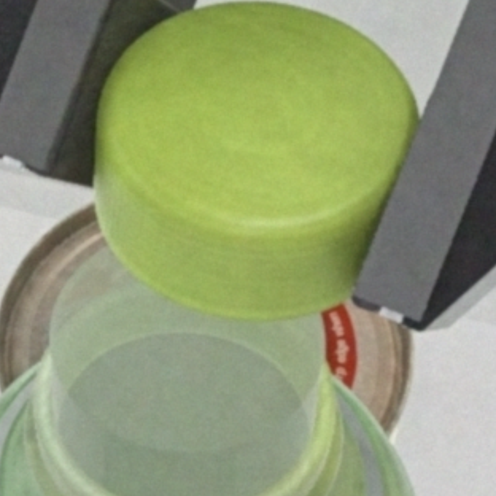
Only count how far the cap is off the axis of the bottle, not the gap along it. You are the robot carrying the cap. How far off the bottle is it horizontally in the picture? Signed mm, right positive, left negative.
+5.2 mm

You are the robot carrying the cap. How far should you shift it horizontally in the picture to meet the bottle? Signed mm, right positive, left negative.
-5.2 mm

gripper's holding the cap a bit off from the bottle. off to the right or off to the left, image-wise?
to the right

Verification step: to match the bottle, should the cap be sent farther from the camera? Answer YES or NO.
NO

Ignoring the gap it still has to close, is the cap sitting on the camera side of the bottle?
No
